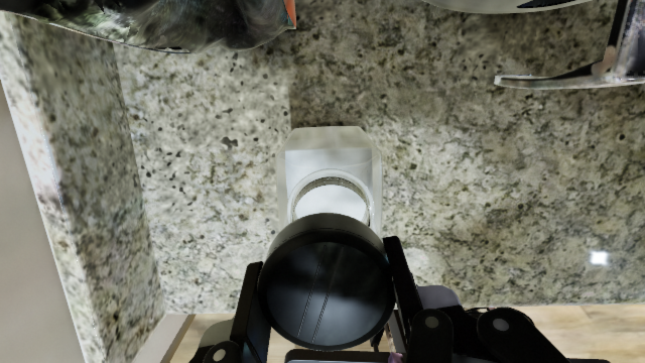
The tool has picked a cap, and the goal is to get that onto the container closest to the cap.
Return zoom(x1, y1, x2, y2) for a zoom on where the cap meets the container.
zoom(200, 150, 410, 360)
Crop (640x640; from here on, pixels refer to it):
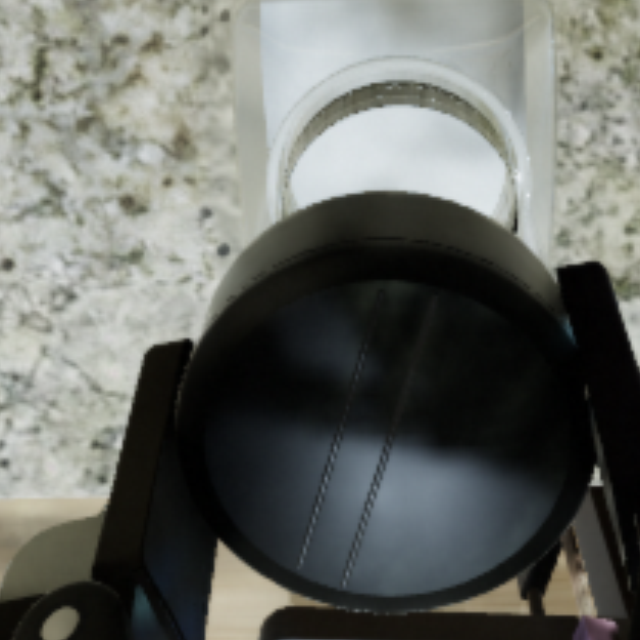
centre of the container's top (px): (400, 219)
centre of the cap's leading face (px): (387, 362)
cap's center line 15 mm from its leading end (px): (386, 425)
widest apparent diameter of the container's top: 252 px
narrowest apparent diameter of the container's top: 231 px
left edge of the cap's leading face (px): (202, 366)
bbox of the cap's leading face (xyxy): [201, 188, 574, 517]
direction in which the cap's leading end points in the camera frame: [0.02, -0.29, 0.96]
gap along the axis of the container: 49 mm
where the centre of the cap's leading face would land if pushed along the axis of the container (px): (385, 224)
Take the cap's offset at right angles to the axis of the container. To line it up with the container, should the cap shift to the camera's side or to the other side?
the camera's side
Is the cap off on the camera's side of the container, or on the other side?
the other side
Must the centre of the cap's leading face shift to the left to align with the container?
no
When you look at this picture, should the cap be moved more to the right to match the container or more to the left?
right
